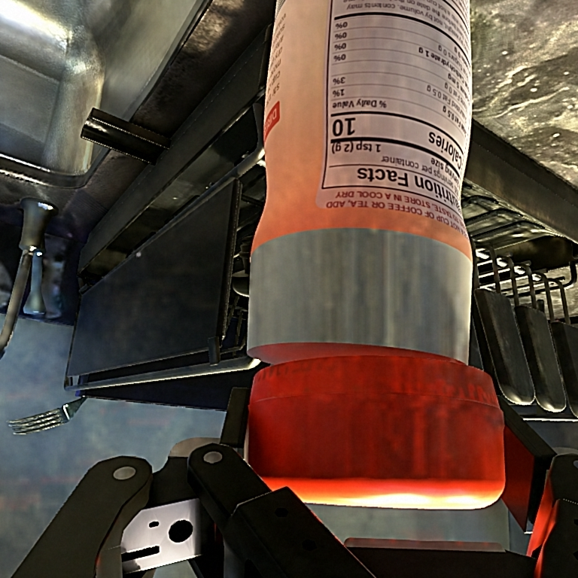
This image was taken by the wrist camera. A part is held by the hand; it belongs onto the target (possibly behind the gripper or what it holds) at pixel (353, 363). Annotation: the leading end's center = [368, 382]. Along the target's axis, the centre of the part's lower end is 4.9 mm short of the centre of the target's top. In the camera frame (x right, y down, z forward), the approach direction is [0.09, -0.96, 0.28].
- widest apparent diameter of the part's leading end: 239 px
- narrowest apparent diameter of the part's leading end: 45 px
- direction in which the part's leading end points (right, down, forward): [0.04, -0.93, 0.36]
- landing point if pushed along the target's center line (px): [369, 366]
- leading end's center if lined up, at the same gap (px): [352, 379]
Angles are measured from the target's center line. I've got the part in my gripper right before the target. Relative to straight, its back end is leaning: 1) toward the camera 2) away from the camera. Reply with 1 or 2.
1
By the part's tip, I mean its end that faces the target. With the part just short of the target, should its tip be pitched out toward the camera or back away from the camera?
Out toward the camera
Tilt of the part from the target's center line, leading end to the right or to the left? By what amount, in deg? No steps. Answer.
left, 3°
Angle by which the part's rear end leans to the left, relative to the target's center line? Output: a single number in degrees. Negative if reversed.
-3
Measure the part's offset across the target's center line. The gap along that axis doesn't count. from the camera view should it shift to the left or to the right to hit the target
to the left
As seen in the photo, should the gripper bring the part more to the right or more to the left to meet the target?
It should bring it more to the left.
